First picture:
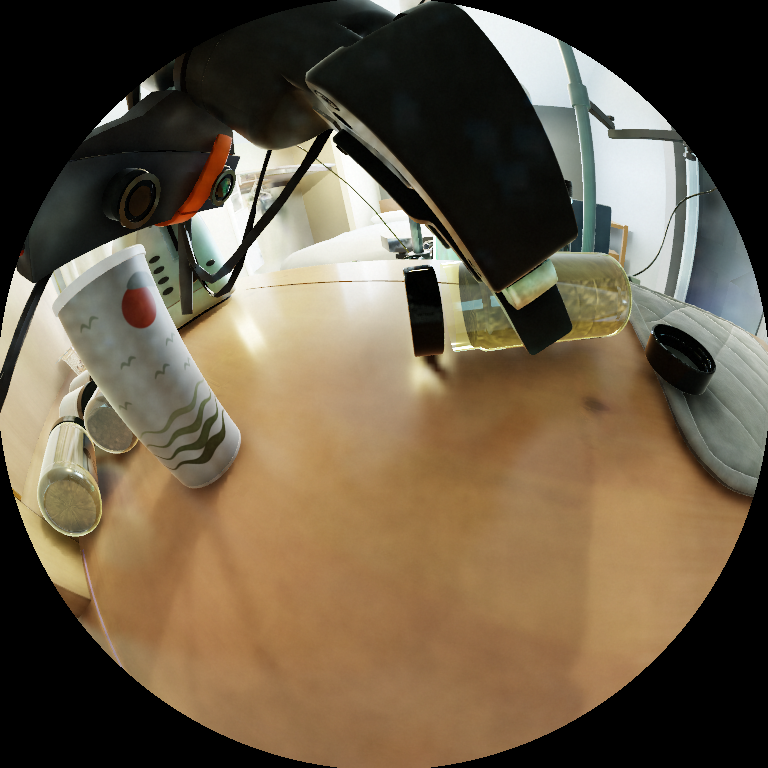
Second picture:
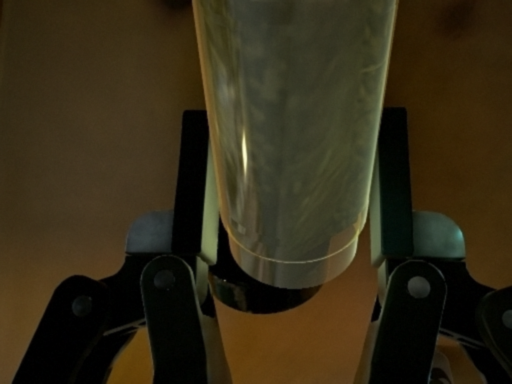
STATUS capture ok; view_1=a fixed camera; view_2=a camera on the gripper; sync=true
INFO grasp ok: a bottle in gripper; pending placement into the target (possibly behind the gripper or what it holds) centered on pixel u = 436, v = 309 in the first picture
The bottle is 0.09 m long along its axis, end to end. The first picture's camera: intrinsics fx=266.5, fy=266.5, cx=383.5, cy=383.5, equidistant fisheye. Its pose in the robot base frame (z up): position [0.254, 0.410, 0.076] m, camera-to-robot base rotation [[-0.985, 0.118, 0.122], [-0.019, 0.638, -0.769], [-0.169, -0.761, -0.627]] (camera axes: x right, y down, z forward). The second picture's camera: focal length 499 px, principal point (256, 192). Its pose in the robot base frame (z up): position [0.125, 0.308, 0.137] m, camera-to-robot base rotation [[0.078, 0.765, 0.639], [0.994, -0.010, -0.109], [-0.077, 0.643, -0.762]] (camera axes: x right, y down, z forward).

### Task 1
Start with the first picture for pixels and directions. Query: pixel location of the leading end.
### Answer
(447, 307)
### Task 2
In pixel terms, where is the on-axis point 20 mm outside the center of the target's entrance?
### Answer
(476, 305)
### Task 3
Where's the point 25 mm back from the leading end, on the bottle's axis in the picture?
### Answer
(501, 301)
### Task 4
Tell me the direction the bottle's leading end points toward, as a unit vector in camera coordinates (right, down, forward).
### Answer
[-0.97, 0.13, 0.18]
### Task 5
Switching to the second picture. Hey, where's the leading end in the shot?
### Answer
(292, 236)
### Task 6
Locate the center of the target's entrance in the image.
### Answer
(262, 234)
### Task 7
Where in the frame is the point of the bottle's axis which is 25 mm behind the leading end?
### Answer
(293, 176)
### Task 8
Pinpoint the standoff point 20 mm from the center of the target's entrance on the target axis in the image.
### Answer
(258, 187)
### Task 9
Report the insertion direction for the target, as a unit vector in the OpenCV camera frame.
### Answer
[0.08, 0.77, 0.63]
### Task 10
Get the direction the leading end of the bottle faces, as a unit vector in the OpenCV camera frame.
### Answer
[0.05, 0.73, 0.68]
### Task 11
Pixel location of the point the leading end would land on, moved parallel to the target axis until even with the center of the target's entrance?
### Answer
(293, 245)
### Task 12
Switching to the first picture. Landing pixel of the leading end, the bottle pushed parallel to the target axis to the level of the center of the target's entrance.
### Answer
(439, 308)
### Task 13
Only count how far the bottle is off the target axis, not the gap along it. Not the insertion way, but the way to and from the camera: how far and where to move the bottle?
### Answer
11.1 mm farther from the camera
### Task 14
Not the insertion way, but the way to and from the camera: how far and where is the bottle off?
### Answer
11.1 mm too close to the camera
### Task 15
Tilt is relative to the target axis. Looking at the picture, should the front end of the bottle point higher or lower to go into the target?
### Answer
higher
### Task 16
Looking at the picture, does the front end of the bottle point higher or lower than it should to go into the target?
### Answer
lower
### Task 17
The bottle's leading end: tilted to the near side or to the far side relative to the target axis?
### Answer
Far side
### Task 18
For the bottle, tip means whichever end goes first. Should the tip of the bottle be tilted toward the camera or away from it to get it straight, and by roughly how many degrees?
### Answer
Toward the camera, 3°
